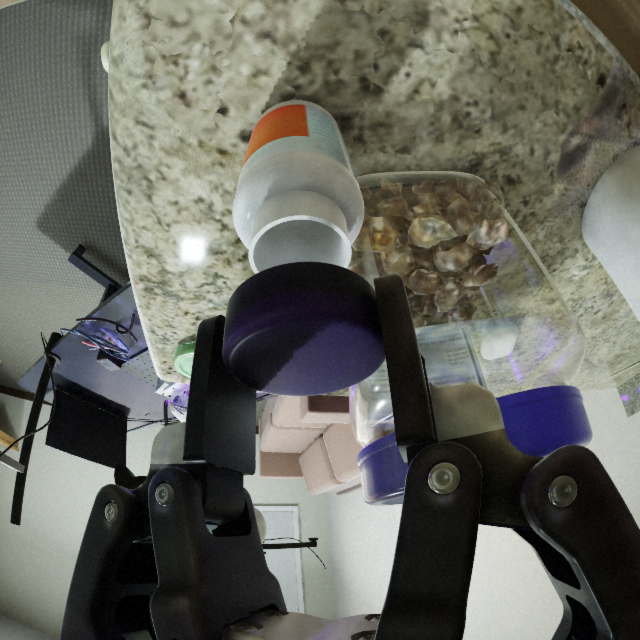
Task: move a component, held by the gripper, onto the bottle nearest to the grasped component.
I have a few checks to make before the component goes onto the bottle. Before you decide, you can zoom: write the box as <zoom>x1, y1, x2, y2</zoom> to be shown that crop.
<zoom>200, 160, 460, 420</zoom>
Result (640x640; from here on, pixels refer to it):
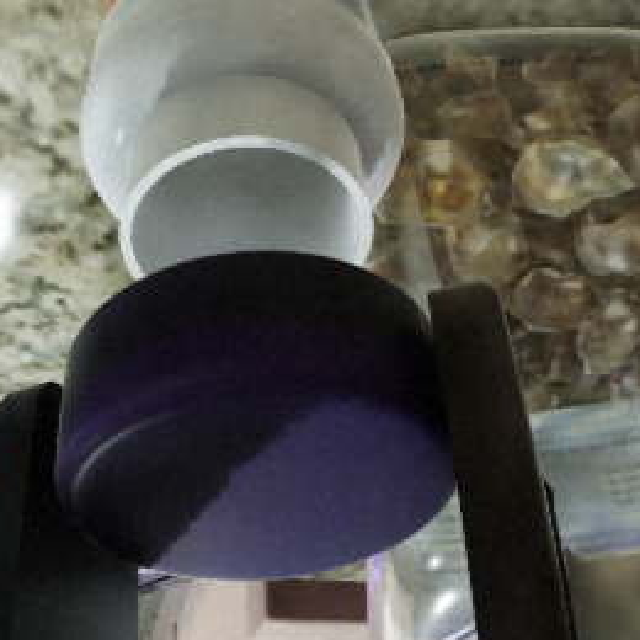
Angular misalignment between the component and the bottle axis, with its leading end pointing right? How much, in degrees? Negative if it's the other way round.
-1
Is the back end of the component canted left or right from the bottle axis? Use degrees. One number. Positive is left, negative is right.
-1
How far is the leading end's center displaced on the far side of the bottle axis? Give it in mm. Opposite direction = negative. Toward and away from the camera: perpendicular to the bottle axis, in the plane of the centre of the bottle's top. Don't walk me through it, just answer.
-4.9
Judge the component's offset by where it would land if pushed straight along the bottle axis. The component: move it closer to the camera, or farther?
Farther
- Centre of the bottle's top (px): (246, 240)
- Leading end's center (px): (253, 383)
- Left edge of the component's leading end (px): (69, 395)
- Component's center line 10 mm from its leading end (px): (260, 463)
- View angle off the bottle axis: 43°
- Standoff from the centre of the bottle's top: 27.8 mm
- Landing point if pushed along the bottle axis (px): (247, 212)
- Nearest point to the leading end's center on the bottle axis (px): (253, 410)
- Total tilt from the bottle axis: 2°
